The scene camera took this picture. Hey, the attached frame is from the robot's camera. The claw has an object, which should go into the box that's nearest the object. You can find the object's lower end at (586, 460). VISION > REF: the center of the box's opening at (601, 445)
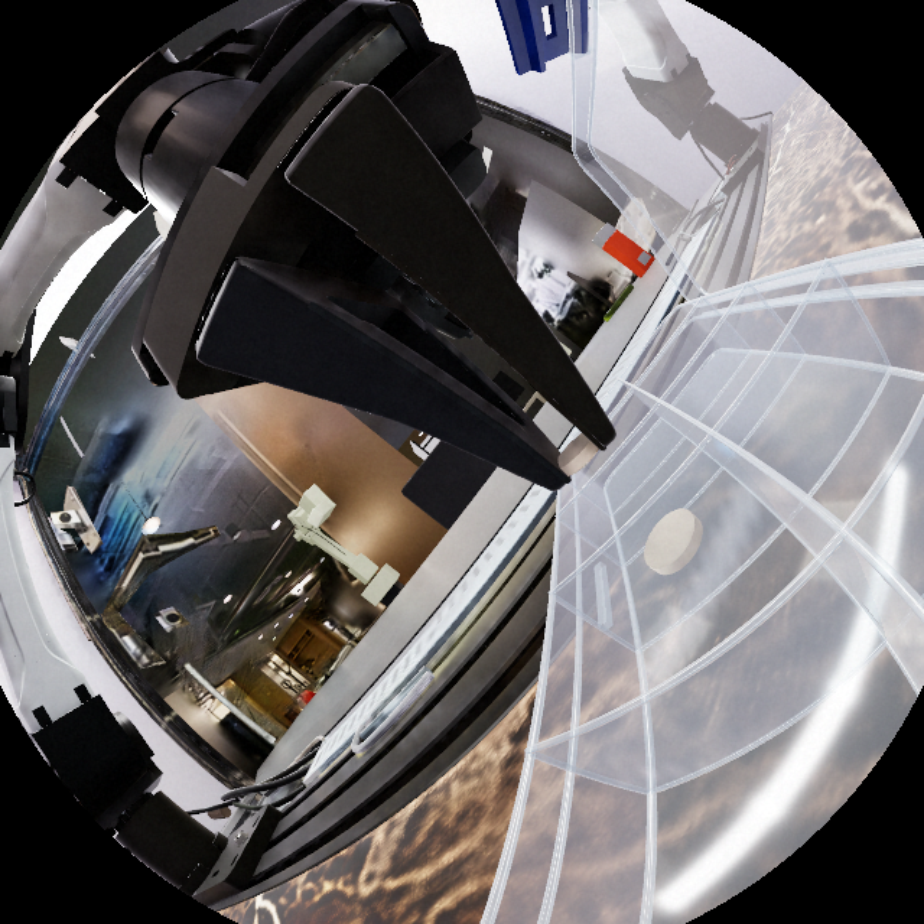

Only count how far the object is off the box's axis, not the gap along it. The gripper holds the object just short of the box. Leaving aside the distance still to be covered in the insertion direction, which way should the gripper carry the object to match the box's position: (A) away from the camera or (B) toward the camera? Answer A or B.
A

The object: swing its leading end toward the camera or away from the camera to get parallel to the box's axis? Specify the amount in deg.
2° toward

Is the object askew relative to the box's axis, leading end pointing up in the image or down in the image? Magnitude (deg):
6° down

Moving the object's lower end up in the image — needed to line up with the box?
yes

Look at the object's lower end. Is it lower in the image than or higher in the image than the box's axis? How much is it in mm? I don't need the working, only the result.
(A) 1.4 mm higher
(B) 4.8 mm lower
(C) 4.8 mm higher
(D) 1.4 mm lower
B

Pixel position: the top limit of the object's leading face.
(605, 440)

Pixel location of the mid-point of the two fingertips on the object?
(583, 457)

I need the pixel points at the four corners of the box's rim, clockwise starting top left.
(633, 388), (657, 402), (557, 514), (559, 474)

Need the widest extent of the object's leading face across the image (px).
54

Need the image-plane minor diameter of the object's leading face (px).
15

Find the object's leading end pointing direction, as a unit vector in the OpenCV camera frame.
[0.73, 0.68, 0.03]

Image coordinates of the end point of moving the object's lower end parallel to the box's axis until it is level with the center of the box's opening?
(590, 463)

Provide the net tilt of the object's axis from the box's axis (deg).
6
